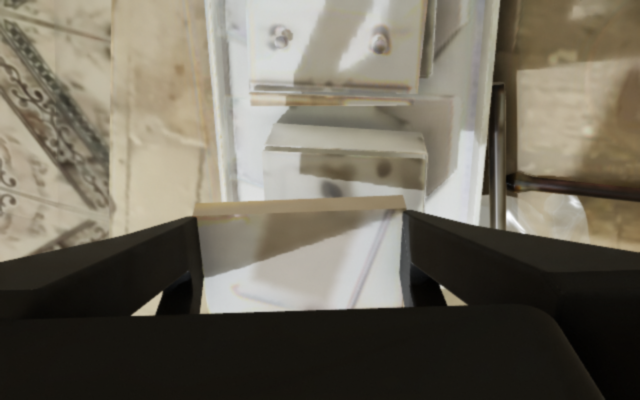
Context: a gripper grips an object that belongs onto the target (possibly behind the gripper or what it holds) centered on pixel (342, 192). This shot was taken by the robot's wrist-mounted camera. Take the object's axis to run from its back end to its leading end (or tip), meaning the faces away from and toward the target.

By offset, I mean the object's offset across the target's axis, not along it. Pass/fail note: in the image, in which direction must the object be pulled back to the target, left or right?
Right
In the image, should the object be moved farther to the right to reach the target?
Yes
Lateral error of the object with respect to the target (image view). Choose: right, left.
Left
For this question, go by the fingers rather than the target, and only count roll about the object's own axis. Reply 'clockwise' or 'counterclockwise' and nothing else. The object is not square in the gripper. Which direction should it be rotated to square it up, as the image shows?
clockwise
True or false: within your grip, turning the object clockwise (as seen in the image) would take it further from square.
False
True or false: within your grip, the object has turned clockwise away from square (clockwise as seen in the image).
False
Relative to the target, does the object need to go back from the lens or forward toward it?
Forward toward the lens, 1.8 mm.
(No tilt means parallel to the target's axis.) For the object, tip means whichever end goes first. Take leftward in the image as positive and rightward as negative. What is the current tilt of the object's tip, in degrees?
14°
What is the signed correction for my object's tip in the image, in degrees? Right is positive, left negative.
14°
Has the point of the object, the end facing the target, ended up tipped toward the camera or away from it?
Toward the camera
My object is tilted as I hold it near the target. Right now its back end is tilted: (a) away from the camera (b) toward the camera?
a
